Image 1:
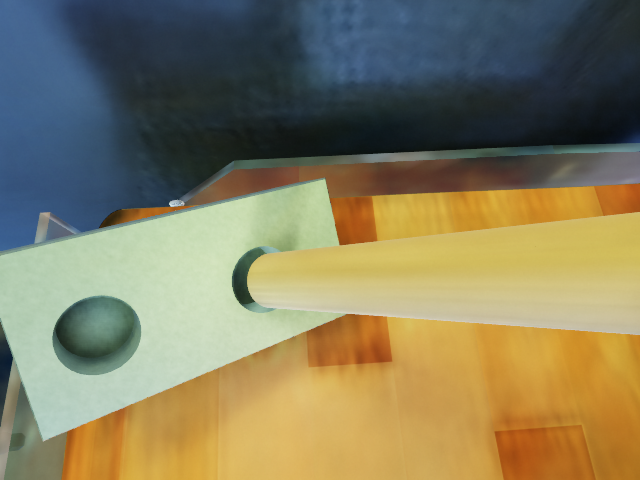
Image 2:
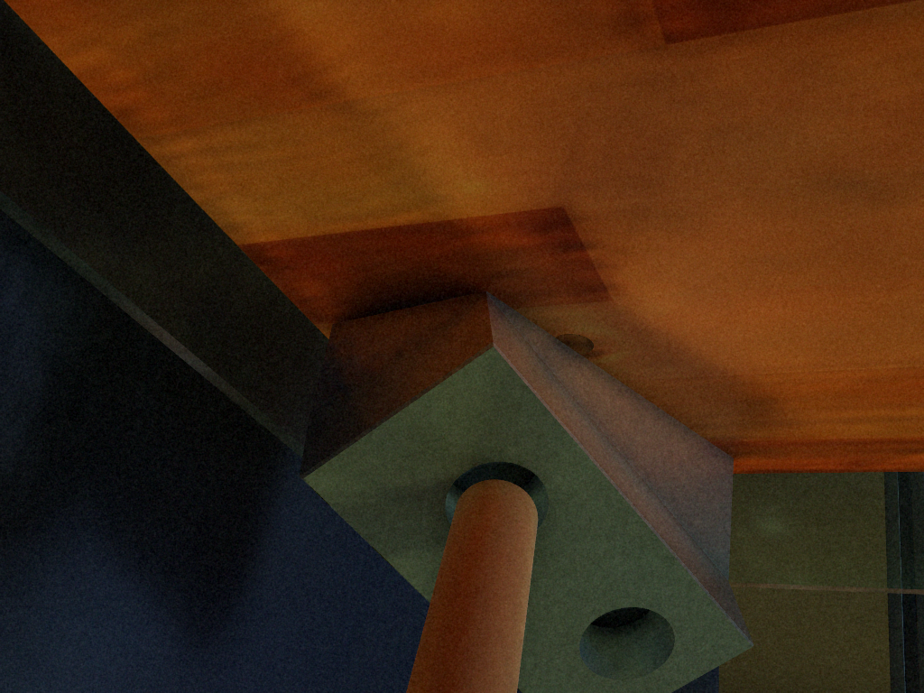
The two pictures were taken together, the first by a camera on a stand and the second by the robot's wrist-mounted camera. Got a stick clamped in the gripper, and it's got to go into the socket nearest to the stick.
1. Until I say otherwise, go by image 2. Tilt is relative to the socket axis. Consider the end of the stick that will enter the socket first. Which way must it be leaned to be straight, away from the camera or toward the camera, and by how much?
Toward the camera, 7°
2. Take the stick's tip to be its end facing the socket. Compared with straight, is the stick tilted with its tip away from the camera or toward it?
It's tilted with its tip away from the camera.
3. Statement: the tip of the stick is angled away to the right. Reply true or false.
true
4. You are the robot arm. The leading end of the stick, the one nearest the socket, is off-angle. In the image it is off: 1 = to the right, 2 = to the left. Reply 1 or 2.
1
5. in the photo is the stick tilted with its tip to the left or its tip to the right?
right
